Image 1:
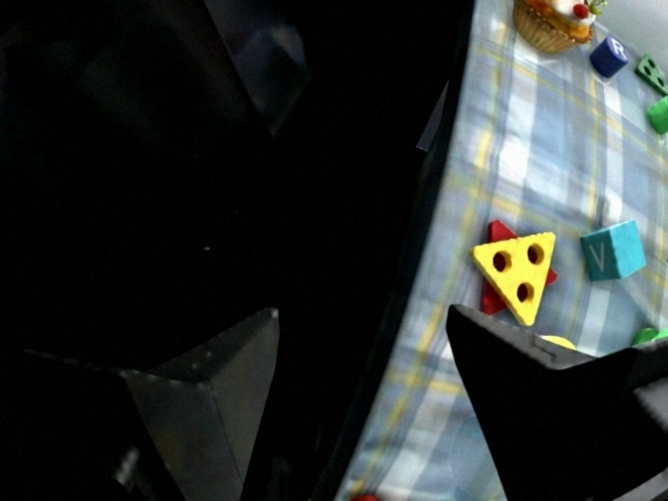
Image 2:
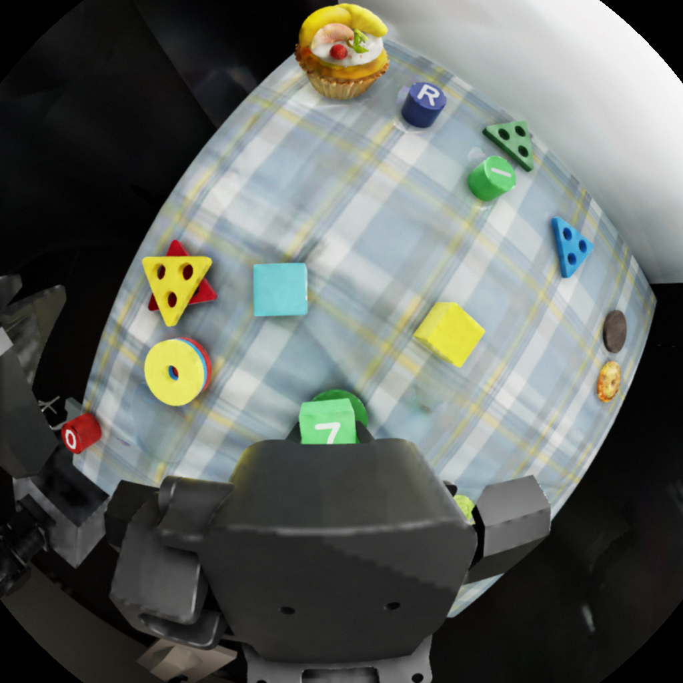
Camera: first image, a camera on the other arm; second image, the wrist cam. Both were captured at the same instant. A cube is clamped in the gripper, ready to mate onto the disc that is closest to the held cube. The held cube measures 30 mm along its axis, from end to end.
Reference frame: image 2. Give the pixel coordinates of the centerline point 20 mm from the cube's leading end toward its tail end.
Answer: (328, 433)

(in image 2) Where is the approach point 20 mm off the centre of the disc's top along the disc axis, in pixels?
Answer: (337, 434)

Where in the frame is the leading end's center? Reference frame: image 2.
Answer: (327, 422)

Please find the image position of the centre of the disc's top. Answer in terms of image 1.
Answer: (649, 358)

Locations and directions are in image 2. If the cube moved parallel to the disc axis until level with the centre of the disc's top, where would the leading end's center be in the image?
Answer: (327, 415)

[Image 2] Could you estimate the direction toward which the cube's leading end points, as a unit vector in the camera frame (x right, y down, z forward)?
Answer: [-0.06, -0.04, 1.00]

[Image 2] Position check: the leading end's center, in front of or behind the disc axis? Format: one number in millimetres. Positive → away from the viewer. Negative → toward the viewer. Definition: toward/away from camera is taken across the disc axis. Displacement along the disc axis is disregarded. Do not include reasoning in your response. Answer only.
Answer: -5.9

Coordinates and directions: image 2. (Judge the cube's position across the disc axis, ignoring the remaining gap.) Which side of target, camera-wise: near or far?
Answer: Near.

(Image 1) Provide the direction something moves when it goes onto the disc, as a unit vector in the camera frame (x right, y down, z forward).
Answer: [0.01, 0.13, 0.99]

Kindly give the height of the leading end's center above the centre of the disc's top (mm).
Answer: 12.4

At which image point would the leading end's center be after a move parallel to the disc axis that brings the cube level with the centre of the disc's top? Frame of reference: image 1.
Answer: (645, 355)

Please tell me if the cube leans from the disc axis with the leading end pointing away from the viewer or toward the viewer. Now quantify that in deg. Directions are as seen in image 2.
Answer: 5 degrees away

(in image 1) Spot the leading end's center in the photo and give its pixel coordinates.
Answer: (657, 356)

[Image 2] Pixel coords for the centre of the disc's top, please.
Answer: (336, 422)

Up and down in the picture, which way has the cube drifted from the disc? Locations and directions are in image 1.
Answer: Up

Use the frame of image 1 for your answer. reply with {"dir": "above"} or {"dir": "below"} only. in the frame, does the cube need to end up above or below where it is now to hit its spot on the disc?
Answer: {"dir": "below"}
